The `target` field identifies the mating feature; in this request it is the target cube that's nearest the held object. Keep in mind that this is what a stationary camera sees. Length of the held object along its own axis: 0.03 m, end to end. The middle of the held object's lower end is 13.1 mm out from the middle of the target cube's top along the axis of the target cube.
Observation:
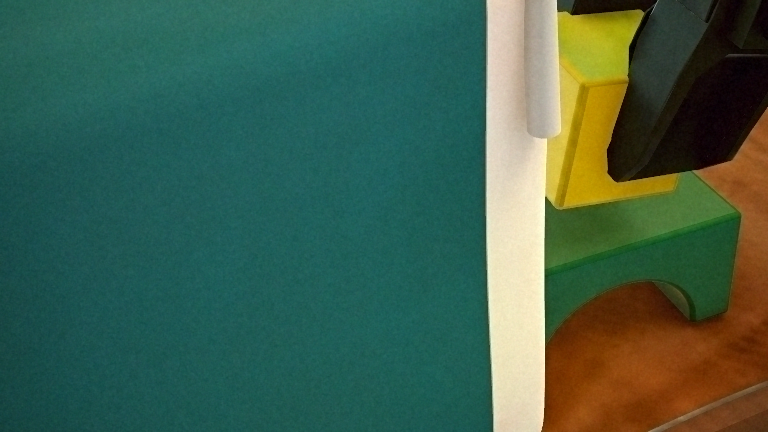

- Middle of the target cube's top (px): (590, 213)
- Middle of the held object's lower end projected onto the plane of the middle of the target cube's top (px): (582, 212)
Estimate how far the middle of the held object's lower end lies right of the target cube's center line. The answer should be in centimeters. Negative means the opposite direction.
-0.18
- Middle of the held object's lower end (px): (584, 164)
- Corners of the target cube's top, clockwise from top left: (440, 213), (670, 148), (745, 212), (495, 288)
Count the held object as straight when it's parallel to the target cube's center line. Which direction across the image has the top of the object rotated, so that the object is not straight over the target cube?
Right
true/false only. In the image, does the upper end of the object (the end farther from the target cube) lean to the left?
false
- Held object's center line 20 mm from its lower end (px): (602, 84)
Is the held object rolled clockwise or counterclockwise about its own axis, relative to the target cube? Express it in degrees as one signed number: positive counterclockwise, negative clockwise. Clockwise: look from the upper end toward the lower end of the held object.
-1
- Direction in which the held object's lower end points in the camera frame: [-0.08, 0.80, 0.59]
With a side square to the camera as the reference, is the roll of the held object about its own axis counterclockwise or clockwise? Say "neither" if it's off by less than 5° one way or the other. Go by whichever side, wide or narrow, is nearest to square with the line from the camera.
Counterclockwise
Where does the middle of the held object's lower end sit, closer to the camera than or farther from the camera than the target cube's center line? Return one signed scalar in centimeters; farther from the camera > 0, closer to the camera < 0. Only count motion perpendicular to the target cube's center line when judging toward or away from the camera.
0.02
